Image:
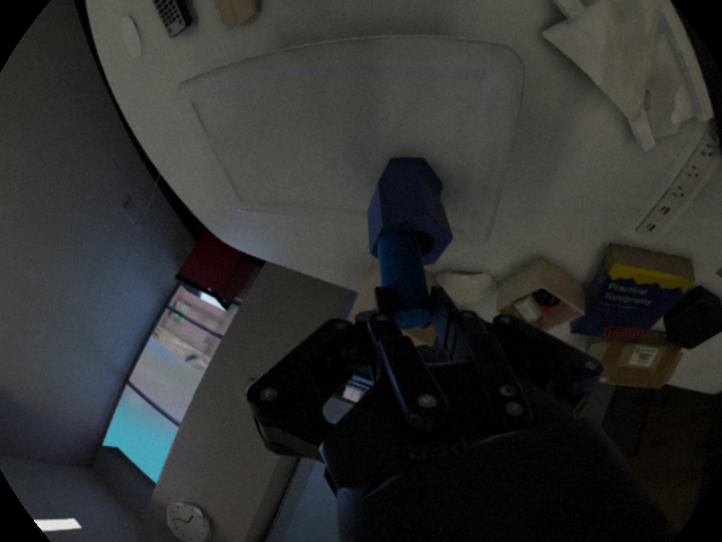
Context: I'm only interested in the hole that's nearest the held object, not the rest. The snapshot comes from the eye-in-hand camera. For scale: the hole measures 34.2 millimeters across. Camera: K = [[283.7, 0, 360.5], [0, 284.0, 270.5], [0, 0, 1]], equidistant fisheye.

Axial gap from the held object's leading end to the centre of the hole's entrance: 1.8 mm

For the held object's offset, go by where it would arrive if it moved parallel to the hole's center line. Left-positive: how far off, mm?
9.3 mm
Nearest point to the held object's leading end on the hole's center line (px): (411, 248)
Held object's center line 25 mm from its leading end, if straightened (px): (402, 272)

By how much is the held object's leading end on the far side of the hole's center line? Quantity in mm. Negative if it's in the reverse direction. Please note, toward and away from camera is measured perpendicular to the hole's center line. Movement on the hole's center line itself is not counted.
-7.8

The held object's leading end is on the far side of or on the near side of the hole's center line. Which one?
Near side
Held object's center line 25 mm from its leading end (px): (402, 272)
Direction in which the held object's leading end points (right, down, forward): [-0.04, -0.82, 0.56]
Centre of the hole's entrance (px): (411, 246)
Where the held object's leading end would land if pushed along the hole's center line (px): (397, 241)
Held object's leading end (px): (398, 243)
